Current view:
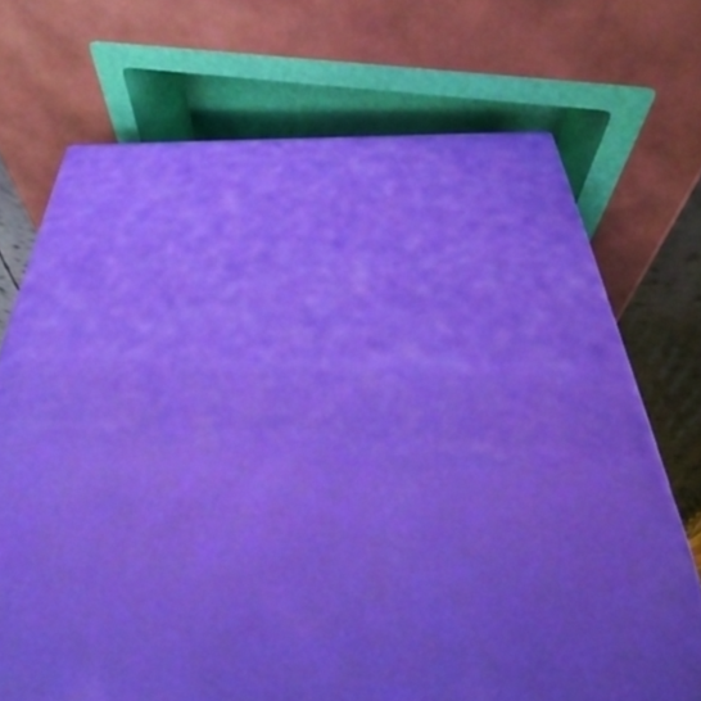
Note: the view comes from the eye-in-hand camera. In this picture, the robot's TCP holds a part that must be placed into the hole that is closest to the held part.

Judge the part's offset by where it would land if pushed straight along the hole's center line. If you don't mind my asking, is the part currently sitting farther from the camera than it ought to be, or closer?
farther
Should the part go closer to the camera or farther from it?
Closer
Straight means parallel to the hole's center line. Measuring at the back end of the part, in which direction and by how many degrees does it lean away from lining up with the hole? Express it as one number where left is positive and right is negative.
-10.4°
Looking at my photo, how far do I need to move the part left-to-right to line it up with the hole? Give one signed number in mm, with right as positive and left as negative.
+4 mm
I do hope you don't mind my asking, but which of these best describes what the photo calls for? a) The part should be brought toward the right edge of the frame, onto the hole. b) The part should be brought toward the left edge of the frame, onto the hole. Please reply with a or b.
a
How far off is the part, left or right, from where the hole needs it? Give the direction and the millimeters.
4 mm left
